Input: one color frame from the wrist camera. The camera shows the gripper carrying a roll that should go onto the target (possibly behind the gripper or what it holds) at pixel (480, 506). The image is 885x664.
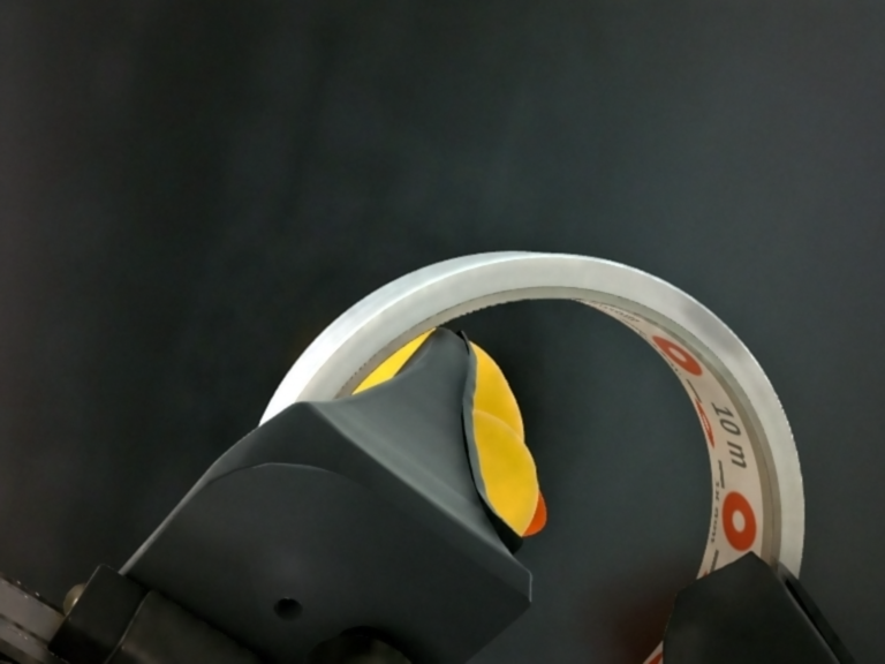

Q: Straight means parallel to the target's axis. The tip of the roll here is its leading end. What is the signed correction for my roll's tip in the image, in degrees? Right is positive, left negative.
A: 3°

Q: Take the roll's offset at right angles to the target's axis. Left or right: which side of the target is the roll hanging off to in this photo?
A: right

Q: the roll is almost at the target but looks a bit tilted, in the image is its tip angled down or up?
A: its tip is angled down.
